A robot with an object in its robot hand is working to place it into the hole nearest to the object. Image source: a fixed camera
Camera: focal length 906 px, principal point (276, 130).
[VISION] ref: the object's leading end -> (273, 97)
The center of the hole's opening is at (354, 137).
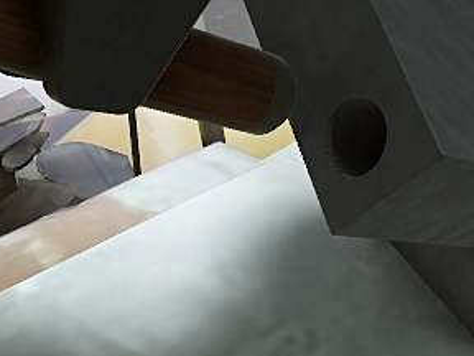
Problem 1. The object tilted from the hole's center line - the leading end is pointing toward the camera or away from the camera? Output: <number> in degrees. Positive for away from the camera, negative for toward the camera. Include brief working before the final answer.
If it were straight, the object would be seen about 46° from end-on
It's seen about 45° from end-on
Its rear end leans 46 - 45 = 1° toward the camera, so its leading end points away from the camera
Answer: 1
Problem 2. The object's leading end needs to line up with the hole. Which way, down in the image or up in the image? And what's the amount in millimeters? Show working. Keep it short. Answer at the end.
Leading end at (273, 97), hole at (354, 137)
Gap along the axis ≈ 16.8 mm
Pushed straight in, it lands at (346, 114)
Its miss has a component of 20.5 px up in the image
Scale that way ≈ 6.31 px/mm
Offset = 20.5 / 6.31 = 3.2 mm
Answer: 3.2 mm down
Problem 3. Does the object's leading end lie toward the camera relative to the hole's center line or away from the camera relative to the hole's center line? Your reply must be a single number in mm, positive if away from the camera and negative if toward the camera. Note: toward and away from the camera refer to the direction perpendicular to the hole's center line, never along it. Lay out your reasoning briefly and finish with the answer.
Leading end at (273, 97), hole at (354, 137)
Gap along the axis ≈ 16.8 mm
Pushed straight in, it lands at (346, 114)
Its miss has a component of 12.6 px away from the camera
Scale that way ≈ 4.78 px/mm
Offset = 12.6 / 4.78 = 2.6 mm
Answer: 2.6
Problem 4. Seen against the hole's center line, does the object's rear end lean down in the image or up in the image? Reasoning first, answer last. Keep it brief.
Leading end at (273, 97)
30 mm back along its center line: (108, 49)
If it were straight, that would be at (102, 57)
The difference has a component of 8.8 px up in the image
At about 8.13 px/mm, that's 8.8 / 8.13 = 1.1 mm
Its rear end leans asin(1.1 / 30) = 2° that way, so its leading end points down in the image
Answer: up
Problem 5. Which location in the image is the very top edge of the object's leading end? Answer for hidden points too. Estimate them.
(282, 59)
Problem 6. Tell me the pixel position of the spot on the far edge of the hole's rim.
(325, 130)
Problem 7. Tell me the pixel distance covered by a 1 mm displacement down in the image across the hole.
6.3
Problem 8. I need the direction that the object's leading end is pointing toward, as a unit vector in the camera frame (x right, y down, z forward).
[0.67, 0.17, 0.72]
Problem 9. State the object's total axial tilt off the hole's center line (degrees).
3
